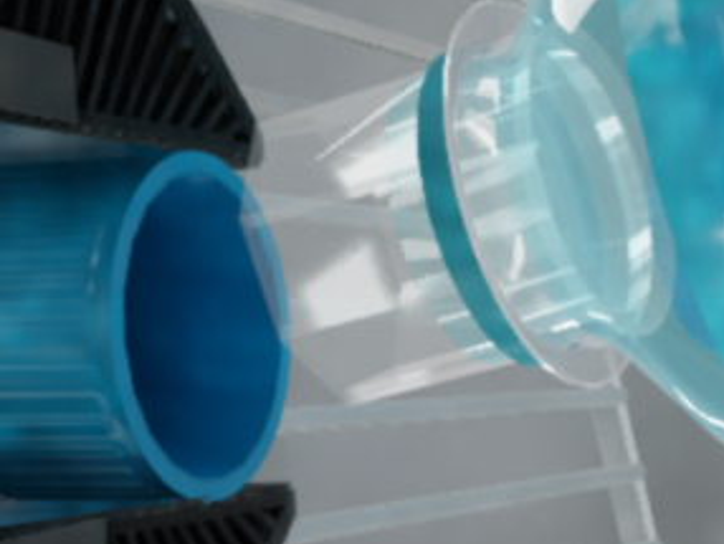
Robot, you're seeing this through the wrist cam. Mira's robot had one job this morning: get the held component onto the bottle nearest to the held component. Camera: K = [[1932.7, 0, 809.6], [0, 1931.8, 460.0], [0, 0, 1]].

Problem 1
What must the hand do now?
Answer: Tilt the held component's tail end 13° down in the image and 3° farther from the camera, pivoting on its leading end. Shift the held component 2.8 mm up in the image and 4.6 mm closer to the camera. Then guide it straight on.
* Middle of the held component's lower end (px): (209, 327)
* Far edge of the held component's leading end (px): (288, 301)
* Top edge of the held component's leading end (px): (186, 149)
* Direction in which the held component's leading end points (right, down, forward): [0.98, -0.02, -0.20]
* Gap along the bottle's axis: 16.2 mm
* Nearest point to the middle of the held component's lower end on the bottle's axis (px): (171, 304)
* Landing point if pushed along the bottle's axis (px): (365, 283)
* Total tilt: 13°
